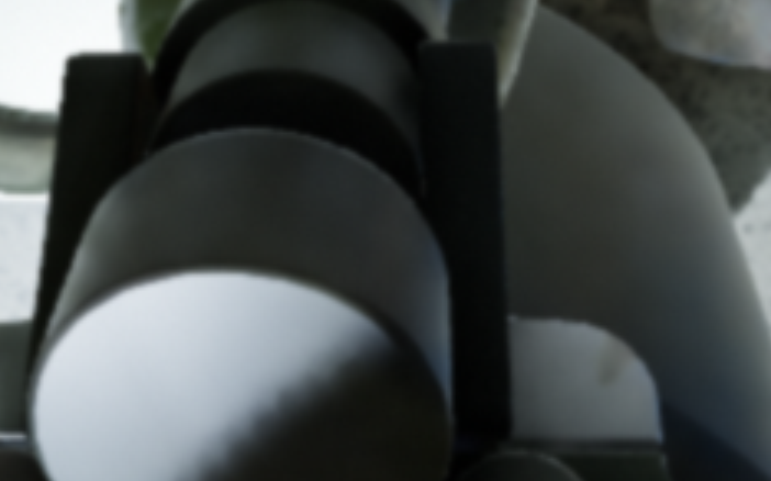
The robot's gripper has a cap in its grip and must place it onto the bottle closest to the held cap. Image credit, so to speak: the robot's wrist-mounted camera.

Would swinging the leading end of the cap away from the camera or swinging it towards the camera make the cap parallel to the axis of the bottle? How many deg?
Away, 4.4°
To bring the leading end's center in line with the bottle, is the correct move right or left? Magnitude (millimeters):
0.0 mm
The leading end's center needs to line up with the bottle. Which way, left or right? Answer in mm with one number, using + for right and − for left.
0.0
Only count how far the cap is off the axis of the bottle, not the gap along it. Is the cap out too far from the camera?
Yes
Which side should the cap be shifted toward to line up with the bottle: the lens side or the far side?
the lens side
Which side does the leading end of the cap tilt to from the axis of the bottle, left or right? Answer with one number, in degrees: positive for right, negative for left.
-1.4
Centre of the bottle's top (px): (281, 201)
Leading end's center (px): (264, 279)
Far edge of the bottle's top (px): (256, 320)
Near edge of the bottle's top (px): (308, 72)
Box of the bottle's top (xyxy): [140, 70, 424, 322]
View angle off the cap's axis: 36.8°
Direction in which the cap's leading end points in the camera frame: [0.07, -0.49, 0.87]
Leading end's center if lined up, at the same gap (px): (272, 244)
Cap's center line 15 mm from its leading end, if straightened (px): (241, 388)
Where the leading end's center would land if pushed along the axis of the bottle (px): (273, 235)
